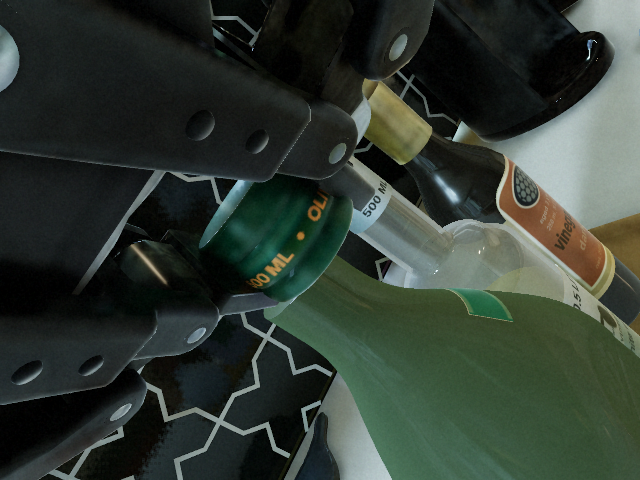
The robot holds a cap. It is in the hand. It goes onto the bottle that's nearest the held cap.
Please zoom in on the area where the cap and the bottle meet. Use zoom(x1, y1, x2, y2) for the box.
zoom(170, 110, 420, 360)
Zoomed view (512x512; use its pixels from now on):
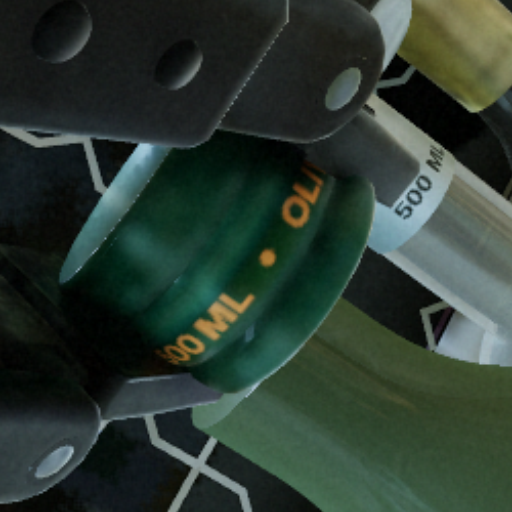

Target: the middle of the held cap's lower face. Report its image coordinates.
(294, 286)

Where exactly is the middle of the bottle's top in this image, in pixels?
(246, 345)

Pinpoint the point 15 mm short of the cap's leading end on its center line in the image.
(193, 214)

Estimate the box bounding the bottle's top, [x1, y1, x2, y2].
[191, 266, 304, 429]

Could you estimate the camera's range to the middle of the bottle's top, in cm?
12.1 cm

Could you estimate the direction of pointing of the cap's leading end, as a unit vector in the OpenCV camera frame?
[0.77, 0.55, 0.32]

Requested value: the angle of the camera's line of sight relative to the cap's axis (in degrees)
71

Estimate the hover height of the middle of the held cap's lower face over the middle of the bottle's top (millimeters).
3.1

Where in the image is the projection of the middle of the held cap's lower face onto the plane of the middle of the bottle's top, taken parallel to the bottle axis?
(315, 300)

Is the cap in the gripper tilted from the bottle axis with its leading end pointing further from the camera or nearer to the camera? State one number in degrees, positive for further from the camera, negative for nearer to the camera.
2

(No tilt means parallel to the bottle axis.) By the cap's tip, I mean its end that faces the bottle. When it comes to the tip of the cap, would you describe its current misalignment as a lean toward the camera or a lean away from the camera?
Away

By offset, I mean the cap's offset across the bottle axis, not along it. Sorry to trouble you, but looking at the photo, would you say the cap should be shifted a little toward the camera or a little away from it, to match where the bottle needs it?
away

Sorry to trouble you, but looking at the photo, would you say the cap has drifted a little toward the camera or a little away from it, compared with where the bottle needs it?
toward

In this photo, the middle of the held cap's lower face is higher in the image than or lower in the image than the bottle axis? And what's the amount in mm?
9.6 mm higher

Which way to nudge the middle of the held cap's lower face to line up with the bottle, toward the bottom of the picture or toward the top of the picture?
down
